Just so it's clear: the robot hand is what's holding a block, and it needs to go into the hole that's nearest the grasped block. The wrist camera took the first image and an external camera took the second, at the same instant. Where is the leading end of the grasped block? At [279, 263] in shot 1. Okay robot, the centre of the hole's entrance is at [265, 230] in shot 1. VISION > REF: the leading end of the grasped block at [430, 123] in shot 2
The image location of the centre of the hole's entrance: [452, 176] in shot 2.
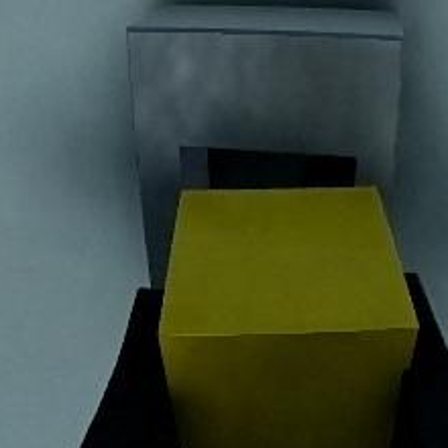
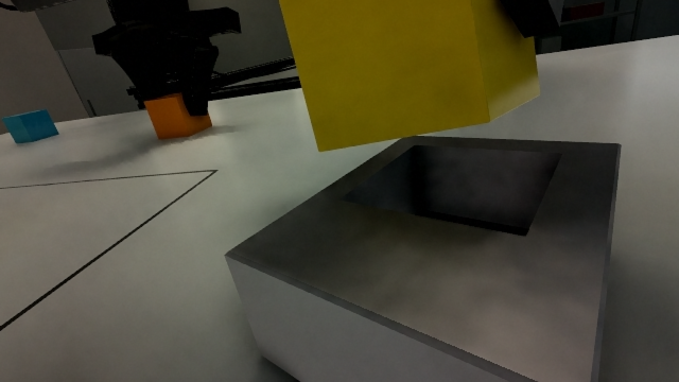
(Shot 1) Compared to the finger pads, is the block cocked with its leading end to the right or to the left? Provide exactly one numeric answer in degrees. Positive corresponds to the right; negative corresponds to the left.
-0.1
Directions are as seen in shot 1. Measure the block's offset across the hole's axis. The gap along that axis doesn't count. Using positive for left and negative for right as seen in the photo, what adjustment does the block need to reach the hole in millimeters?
+5 mm
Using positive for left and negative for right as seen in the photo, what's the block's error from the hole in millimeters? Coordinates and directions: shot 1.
-5 mm
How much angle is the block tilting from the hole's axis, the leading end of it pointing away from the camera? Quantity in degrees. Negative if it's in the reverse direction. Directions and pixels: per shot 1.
-3.5
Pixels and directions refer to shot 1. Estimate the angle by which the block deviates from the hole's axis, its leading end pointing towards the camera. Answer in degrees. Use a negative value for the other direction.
3.5
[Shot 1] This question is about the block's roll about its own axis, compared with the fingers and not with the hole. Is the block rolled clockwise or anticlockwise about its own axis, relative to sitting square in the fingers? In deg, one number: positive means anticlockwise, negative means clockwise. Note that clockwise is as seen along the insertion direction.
0.8
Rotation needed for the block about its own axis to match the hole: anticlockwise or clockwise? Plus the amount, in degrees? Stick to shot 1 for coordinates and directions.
anticlockwise, 0.3°
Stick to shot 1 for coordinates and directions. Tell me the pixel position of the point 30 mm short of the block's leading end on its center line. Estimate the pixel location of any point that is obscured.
[285, 368]
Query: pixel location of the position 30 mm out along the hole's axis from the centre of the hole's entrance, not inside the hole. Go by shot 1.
[239, 305]
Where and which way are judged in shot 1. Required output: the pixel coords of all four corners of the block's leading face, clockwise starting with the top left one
[181, 189], [376, 185], [360, 323], [196, 327]
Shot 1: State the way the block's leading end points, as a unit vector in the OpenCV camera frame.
[-0.03, -0.47, 0.88]
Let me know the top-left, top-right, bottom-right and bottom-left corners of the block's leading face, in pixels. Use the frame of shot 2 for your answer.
[318, 152], [401, 124], [540, 95], [490, 122]
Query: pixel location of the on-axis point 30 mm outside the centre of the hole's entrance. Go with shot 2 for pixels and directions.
[449, 46]
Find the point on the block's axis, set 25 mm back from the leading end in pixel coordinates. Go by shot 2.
[410, 15]
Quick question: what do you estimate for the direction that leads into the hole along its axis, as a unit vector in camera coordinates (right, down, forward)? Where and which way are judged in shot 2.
[0.16, 0.90, 0.41]
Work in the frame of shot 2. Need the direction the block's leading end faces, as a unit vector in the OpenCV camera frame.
[0.24, 0.95, 0.20]
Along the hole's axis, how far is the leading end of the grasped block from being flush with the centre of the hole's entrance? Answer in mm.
13 mm
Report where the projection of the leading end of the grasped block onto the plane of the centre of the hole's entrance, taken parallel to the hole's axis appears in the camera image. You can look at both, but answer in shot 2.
[433, 173]
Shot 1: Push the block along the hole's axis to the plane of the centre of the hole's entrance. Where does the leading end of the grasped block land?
[287, 233]
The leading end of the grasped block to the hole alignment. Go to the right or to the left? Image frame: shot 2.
right
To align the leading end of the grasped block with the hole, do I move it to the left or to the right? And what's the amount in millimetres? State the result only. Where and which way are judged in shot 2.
right, 5 mm
